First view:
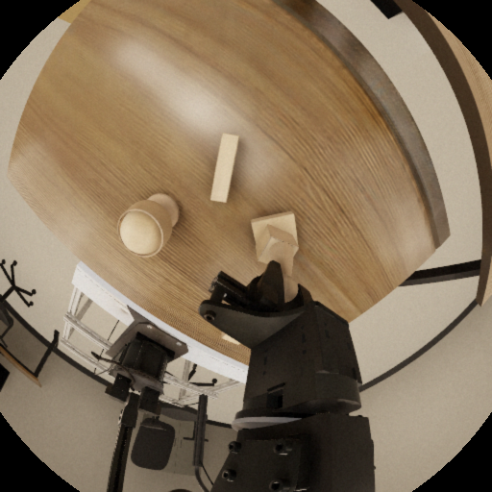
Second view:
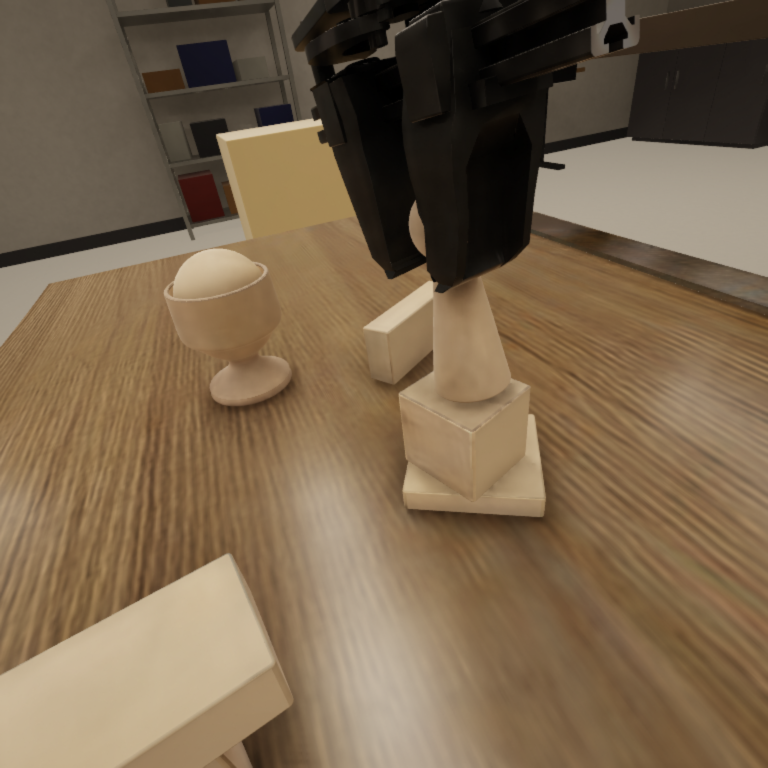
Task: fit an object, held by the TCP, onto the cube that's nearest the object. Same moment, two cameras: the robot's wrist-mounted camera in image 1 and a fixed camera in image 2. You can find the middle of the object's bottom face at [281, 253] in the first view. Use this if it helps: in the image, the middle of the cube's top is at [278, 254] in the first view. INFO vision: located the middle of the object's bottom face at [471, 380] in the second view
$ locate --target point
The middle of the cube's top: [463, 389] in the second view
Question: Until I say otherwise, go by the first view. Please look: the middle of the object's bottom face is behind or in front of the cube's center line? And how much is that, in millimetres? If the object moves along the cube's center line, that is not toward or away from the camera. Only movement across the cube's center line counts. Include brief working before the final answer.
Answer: The first view: leading end at [281, 253], cube at [278, 254]
The second view: leading end at [471, 380], cube at [463, 389]
Let g be the gap along the axis, d the offset away from the first view's camera, and s the offset to the right in the first view
s ≈ 2.9 mm
In the first view it looks -0.8 mm out along the axis: 0.54 g + 0.84 d - 0.01 s = -0.8
In the second view it looks 2.6 mm out along the axis: 0.82 g - 0.58 d + 0.03 s = 2.6
Solving: g = 1.7 mm, d = -2.0 mm
So: In front, 2.0 mm

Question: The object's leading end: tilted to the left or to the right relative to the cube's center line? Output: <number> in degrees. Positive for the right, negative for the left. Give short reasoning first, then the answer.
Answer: Leading end at [281, 253]
50 mm back along its center line: [284, 288]
If it were straight, that would be at [291, 287]
The difference has a component of 7.3 px to the left
At about 1.35 px/mm, that's 7.3 / 1.35 = 5.4 mm
Its rear end leans asin(5.4 / 50) = 6° that way, so its leading end points to the right
So: 6
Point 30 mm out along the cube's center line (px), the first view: [283, 273]
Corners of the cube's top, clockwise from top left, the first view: [271, 236], [299, 247], [284, 271], [257, 261]
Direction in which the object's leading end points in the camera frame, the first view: [0.09, -0.50, 0.86]
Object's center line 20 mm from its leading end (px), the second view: [463, 325]
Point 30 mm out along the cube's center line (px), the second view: [460, 302]
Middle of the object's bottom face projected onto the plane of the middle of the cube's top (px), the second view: [471, 385]
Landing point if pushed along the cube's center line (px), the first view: [280, 252]

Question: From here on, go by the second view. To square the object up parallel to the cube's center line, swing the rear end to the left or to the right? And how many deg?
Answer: Right, 6 degrees

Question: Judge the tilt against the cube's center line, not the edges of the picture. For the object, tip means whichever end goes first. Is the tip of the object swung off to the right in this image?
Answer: Yes.
